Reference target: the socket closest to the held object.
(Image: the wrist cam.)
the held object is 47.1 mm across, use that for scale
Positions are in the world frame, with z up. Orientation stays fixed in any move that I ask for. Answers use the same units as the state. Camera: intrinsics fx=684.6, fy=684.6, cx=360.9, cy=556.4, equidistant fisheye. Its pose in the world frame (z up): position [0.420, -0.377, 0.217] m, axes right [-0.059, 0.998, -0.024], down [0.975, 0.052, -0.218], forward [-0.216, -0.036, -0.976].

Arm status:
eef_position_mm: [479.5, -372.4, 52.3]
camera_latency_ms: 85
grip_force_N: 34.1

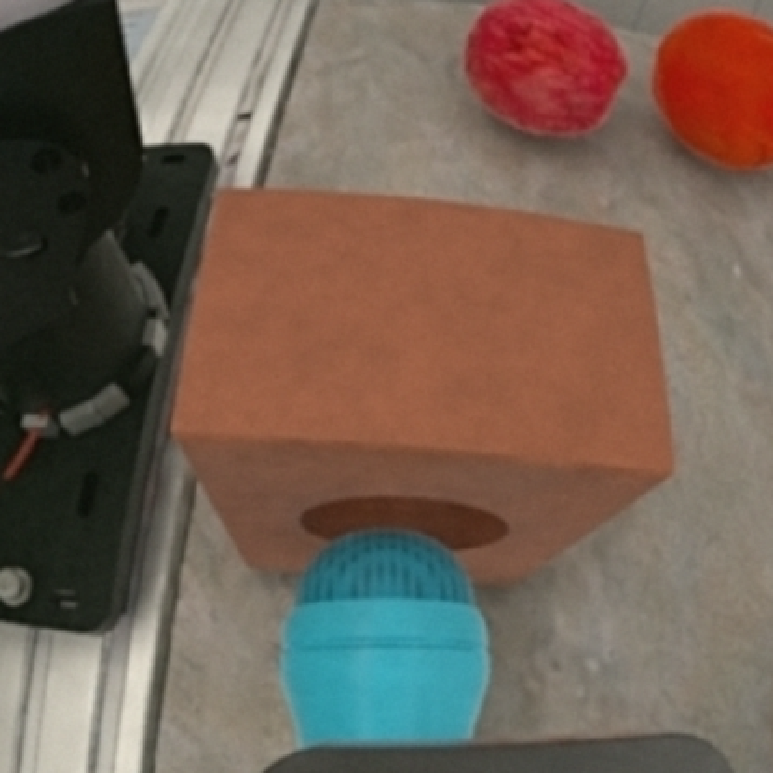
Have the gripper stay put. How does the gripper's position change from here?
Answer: [0.0, 0.0, 0.0]
